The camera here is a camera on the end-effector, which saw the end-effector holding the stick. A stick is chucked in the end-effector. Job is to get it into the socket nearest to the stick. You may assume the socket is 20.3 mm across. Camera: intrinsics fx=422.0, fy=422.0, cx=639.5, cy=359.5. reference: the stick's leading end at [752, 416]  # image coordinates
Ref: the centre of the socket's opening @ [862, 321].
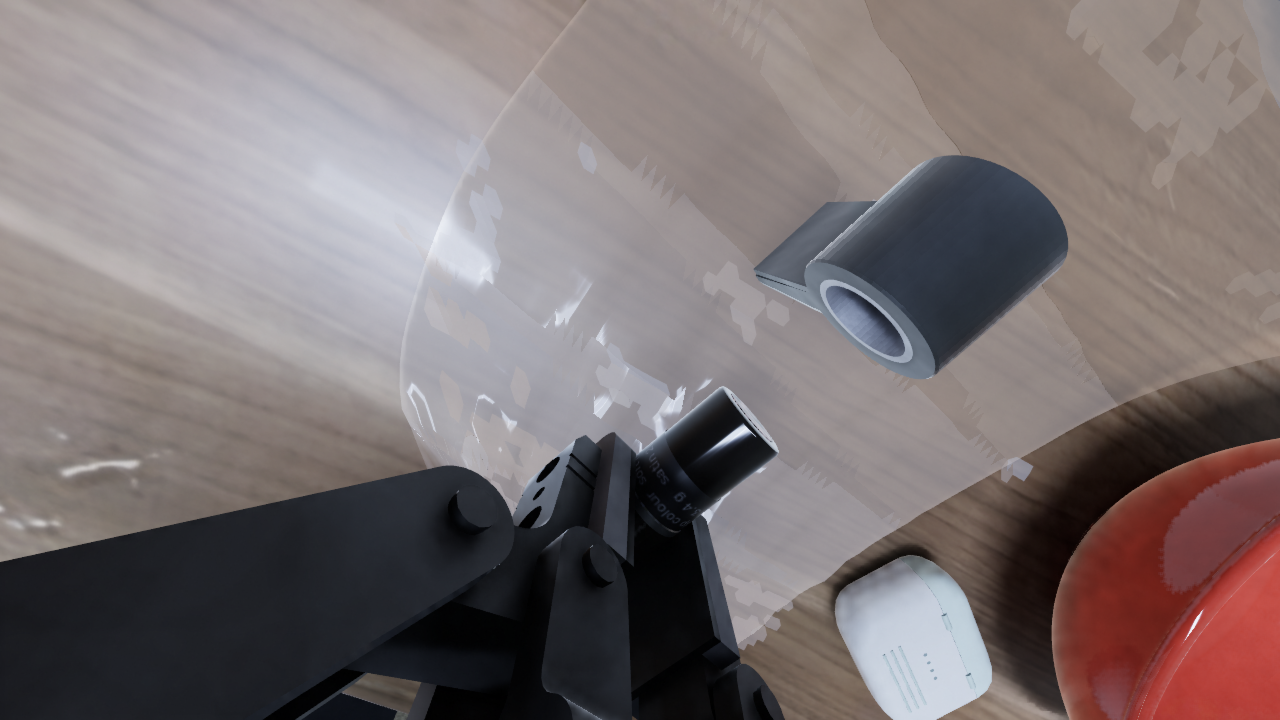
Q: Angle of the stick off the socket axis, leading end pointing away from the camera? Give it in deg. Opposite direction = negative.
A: -7
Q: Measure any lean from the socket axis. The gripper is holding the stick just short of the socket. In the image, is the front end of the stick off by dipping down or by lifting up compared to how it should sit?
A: down
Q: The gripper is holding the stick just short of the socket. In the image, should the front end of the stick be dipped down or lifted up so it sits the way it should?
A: up
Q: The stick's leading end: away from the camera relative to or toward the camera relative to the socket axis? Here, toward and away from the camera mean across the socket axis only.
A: toward
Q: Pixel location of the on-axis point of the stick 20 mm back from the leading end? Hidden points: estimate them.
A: [680, 473]
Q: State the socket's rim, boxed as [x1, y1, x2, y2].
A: [825, 285, 904, 356]
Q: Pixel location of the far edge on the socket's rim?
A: [850, 331]
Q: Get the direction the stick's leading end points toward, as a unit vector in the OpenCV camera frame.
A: [0.73, -0.65, -0.20]
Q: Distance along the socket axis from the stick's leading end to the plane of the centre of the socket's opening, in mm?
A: 31.0 mm
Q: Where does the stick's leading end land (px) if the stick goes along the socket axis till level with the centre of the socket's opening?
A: [866, 316]
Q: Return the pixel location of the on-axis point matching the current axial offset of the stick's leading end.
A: [752, 418]
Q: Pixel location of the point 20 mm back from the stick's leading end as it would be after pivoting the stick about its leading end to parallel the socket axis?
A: [681, 479]
